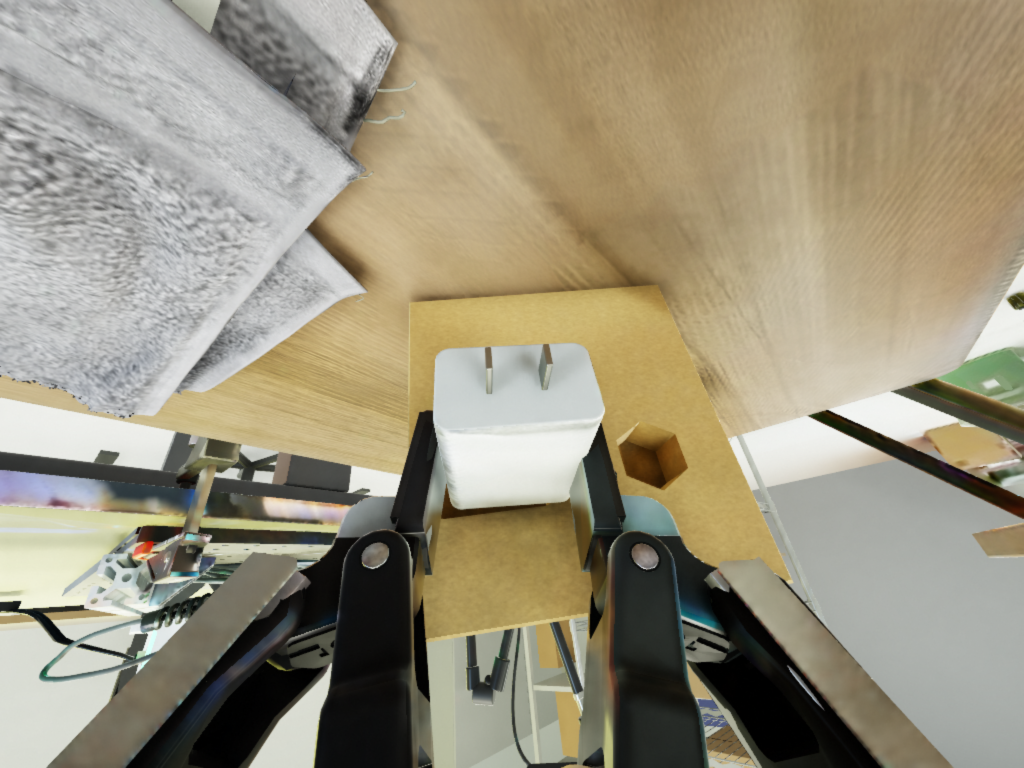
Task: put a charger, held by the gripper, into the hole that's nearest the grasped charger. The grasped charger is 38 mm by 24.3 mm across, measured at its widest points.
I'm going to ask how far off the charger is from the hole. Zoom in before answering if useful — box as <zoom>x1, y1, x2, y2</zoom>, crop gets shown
<zoom>320, 280, 620, 580</zoom>
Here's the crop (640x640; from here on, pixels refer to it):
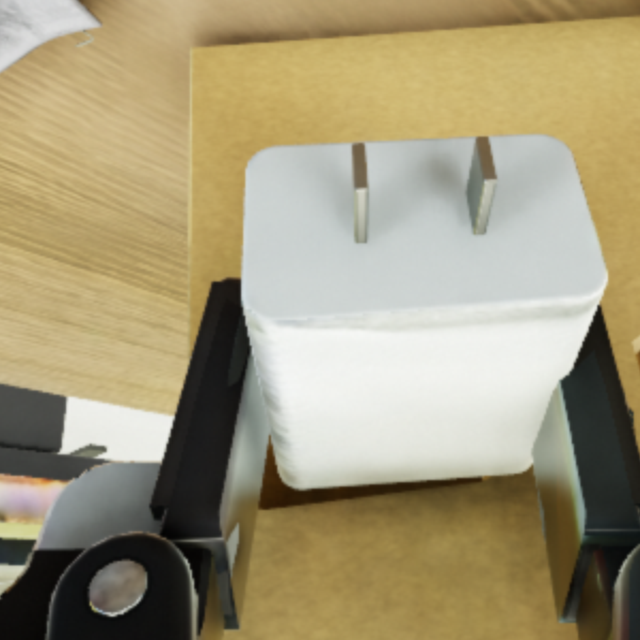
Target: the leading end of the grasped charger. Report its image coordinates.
(402,407)
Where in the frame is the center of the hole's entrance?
(364,412)
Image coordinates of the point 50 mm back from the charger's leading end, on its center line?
(415,206)
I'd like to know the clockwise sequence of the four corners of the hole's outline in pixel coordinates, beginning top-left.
(237,349), (472,323), (501,479), (241,513)
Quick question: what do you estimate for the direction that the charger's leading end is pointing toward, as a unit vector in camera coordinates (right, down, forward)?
[-0.03, 0.61, 0.79]
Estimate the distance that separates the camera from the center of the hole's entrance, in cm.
12.9 cm
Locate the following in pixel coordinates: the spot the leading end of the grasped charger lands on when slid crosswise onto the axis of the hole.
(364,403)
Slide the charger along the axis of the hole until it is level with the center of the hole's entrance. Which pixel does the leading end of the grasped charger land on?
(401,415)
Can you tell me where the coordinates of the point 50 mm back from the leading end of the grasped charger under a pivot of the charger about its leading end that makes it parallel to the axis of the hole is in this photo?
(417,254)
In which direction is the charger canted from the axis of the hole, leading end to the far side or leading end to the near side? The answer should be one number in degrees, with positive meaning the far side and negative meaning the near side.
-7
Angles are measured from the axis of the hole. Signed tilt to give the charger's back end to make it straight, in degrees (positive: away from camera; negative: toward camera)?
-7°
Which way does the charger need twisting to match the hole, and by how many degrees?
Counterclockwise, 3°
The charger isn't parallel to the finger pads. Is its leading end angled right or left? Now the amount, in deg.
right, 1°
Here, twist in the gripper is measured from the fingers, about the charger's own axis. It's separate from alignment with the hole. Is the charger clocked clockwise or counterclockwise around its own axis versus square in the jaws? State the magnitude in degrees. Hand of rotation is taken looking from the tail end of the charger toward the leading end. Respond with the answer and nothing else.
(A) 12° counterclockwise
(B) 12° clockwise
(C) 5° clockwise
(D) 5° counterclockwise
D
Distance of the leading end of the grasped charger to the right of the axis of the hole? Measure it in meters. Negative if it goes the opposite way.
0.0059
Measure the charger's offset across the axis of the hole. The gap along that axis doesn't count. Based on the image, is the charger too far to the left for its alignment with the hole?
No
